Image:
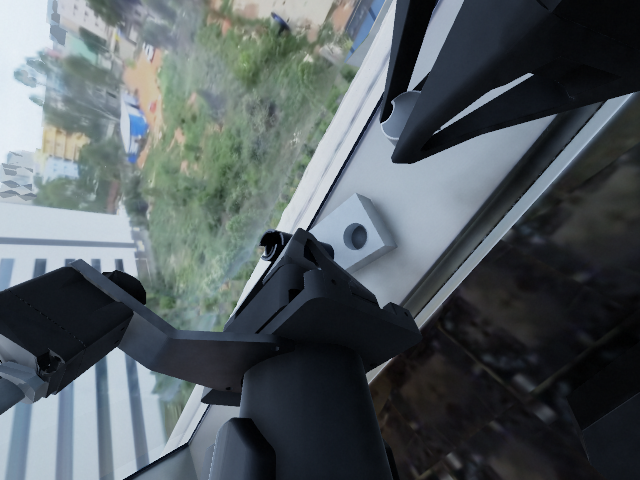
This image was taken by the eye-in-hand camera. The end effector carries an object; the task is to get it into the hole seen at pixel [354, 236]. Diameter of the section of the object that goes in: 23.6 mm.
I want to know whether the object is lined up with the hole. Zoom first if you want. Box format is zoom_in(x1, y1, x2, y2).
zoom_in(260, 130, 440, 310)
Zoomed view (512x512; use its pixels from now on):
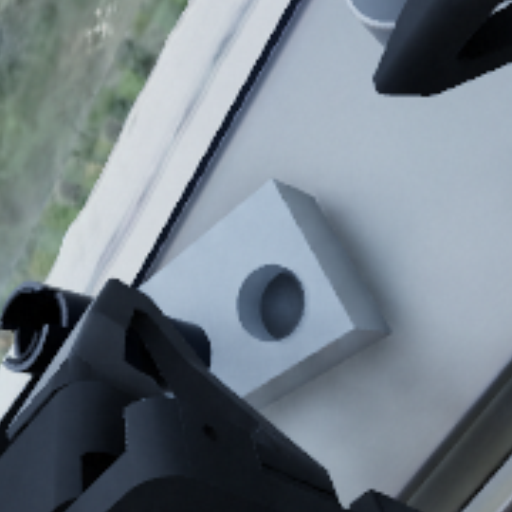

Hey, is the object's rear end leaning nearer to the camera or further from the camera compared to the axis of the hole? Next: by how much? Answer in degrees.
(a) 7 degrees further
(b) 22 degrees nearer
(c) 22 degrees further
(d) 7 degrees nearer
a

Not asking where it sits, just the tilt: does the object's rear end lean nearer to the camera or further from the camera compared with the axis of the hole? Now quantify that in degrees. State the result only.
further, 7 degrees

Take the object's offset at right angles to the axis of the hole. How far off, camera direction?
20.9 mm too far from the camera.

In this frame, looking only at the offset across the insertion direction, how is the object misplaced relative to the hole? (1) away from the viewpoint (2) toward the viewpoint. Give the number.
1
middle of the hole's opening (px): (269, 303)
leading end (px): (185, 359)
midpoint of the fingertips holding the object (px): (102, 319)
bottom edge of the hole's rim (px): (266, 342)
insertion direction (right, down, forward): [0.63, 0.07, 0.77]
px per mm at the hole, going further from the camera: 2.8
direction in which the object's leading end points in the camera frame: [0.70, 0.19, 0.69]
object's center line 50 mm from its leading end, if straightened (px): (66, 356)
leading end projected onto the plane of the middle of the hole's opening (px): (210, 359)
